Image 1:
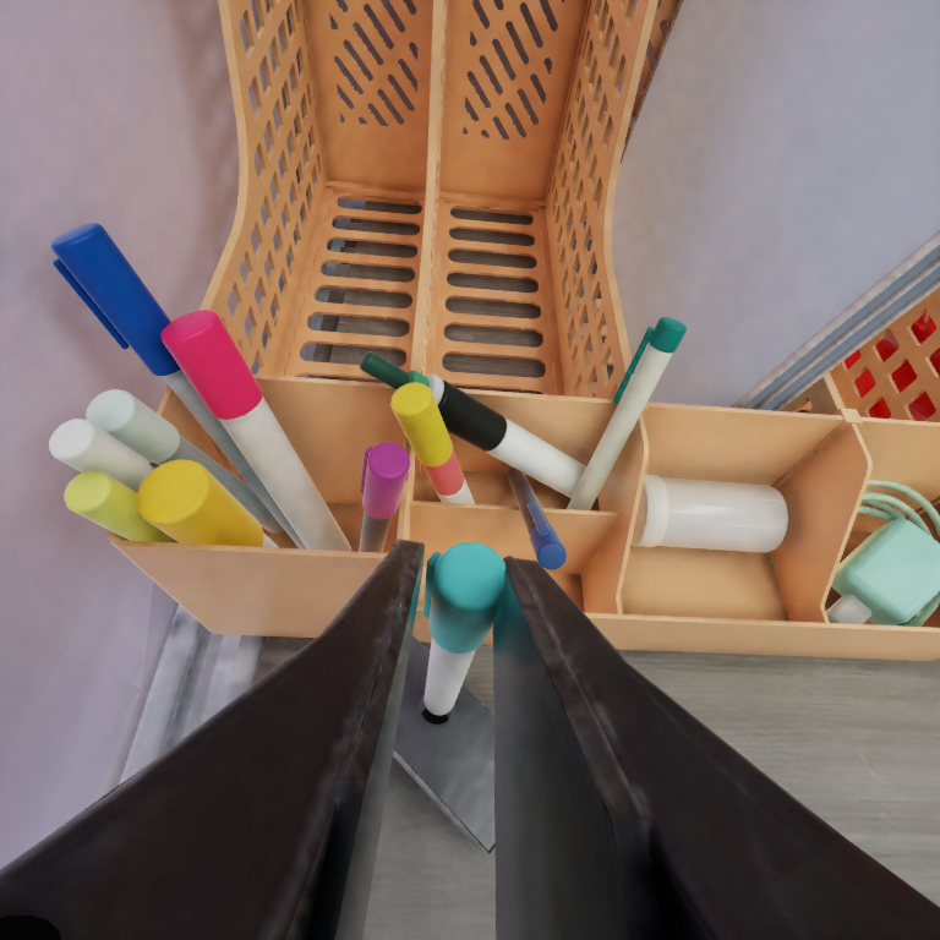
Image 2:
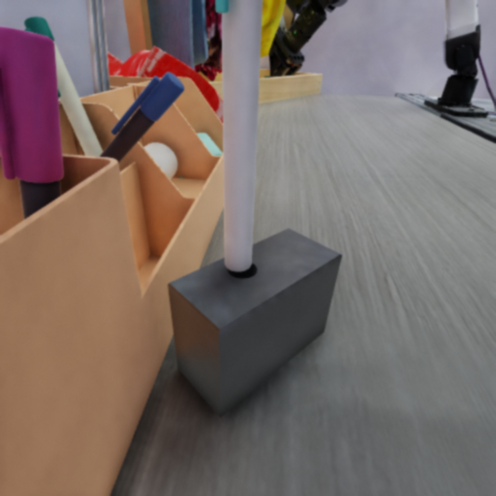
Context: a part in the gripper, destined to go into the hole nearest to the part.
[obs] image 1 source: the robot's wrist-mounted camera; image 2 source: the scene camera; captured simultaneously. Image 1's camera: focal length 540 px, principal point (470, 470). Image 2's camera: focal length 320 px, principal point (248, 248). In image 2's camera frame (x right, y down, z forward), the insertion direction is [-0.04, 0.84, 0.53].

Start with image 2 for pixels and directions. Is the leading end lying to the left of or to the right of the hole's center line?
left
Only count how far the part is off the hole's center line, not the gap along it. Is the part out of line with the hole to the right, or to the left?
left
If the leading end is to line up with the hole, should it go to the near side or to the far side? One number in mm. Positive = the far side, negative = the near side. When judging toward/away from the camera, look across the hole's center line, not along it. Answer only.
-0.6
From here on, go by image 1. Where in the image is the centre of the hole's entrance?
(437, 705)
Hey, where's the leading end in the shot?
(439, 699)
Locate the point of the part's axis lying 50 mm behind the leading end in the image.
(449, 661)
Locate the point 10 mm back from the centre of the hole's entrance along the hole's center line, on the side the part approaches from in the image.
(438, 700)
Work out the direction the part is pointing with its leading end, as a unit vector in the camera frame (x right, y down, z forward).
[-0.10, 0.54, 0.84]
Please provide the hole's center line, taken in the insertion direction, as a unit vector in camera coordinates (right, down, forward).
[-0.09, 0.53, 0.84]
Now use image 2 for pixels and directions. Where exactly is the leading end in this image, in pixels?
(238, 265)
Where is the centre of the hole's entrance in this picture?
(242, 269)
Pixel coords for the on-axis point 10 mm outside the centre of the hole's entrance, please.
(243, 246)
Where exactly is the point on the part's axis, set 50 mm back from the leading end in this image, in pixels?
(240, 122)
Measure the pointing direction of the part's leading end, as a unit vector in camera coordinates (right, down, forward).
[-0.03, 0.85, 0.53]
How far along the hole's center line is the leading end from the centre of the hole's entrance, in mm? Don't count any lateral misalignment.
1.3 mm
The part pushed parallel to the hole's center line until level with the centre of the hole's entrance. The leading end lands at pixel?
(238, 268)
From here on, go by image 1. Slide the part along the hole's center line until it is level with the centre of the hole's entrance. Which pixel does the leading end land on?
(439, 700)
